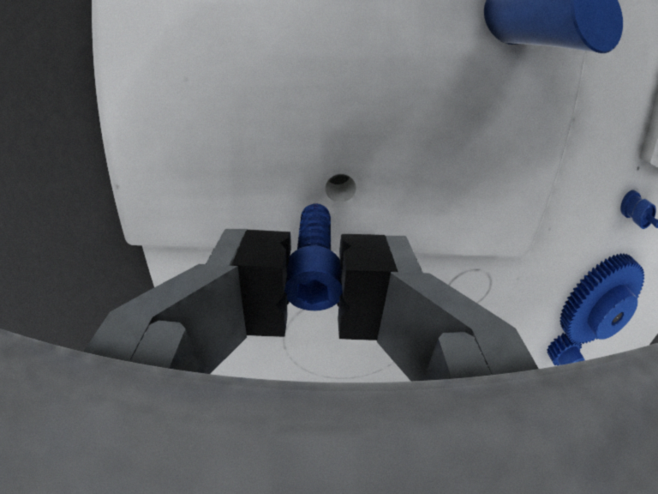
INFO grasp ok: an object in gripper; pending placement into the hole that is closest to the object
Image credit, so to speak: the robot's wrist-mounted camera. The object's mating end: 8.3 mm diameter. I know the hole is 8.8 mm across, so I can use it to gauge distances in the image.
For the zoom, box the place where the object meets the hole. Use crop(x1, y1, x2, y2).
crop(250, 140, 440, 330)
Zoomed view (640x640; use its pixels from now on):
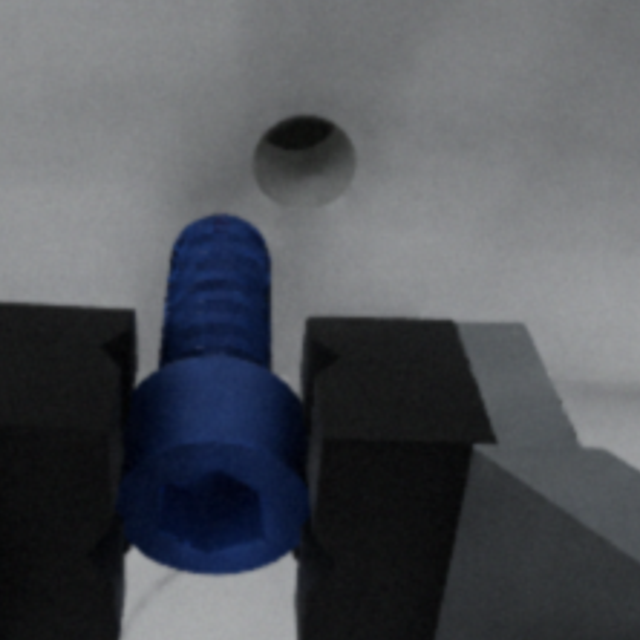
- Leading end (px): (221, 256)
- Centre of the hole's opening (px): (304, 164)
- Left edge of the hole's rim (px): (253, 168)
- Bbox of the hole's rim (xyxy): [254, 117, 355, 210]
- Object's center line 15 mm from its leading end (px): (217, 373)
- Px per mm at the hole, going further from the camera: 10.5
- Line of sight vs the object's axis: 34 degrees
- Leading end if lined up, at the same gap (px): (311, 205)
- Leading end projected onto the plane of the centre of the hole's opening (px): (221, 212)
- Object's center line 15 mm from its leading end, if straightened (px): (221, 355)
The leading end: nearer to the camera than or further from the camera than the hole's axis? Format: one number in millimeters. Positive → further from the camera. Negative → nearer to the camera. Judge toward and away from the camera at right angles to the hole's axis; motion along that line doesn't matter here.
4
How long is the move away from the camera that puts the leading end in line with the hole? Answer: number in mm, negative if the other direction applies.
-4
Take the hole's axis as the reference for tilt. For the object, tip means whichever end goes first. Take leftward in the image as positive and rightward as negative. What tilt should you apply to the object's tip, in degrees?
2°
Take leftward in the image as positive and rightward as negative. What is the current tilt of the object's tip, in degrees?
-2°
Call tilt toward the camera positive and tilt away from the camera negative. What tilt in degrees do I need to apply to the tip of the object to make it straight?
-6°
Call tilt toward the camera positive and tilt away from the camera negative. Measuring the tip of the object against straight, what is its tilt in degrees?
+6°
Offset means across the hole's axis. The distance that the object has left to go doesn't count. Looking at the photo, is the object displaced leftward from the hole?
Yes
